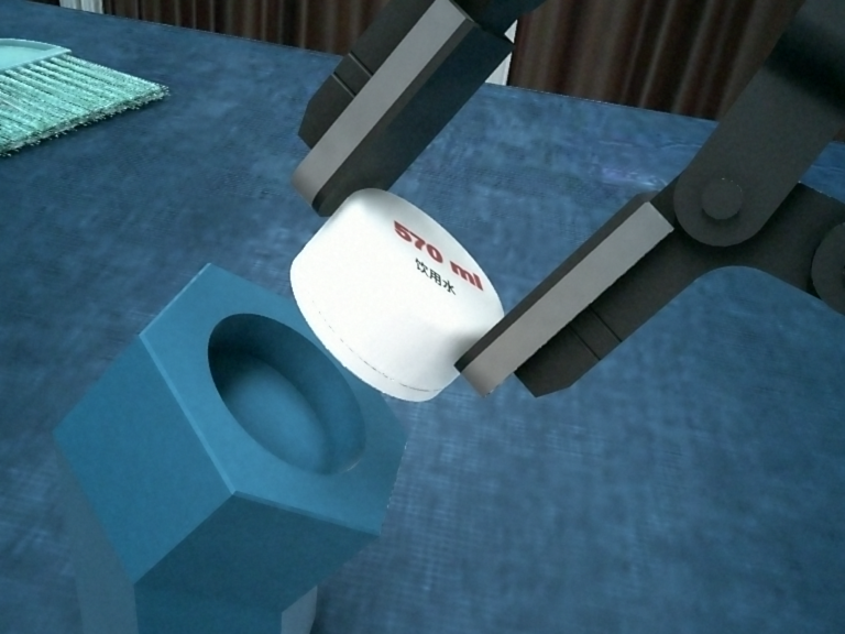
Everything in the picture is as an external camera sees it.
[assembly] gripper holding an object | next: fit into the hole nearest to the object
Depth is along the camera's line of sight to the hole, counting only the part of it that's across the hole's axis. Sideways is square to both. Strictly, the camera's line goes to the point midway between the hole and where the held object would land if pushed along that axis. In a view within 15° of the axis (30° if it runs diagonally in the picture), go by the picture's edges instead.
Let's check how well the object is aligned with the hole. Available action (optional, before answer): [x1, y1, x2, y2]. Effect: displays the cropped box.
[140, 230, 520, 610]
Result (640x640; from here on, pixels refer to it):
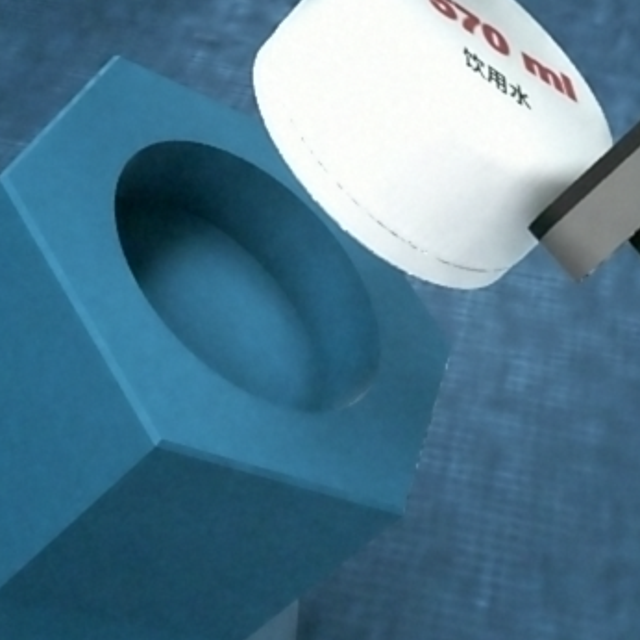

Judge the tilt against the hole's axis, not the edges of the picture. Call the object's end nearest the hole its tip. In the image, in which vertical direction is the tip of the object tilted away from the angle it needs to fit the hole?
Down

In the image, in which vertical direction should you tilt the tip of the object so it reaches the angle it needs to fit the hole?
Up

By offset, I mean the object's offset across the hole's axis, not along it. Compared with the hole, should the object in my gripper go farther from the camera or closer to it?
It should go farther from the camera.

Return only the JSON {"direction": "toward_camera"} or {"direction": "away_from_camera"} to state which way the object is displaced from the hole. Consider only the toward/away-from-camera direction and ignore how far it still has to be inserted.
{"direction": "toward_camera"}

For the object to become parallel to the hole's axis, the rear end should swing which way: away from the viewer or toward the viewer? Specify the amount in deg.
toward, 1 degree
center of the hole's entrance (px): (254, 270)
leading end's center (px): (382, 161)
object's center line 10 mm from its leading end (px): (448, 94)
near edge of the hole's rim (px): (179, 341)
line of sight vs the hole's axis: 56 degrees
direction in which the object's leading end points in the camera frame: [-0.66, 0.64, 0.40]
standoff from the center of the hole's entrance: 20.9 mm
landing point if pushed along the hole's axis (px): (253, 282)
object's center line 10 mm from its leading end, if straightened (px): (450, 97)
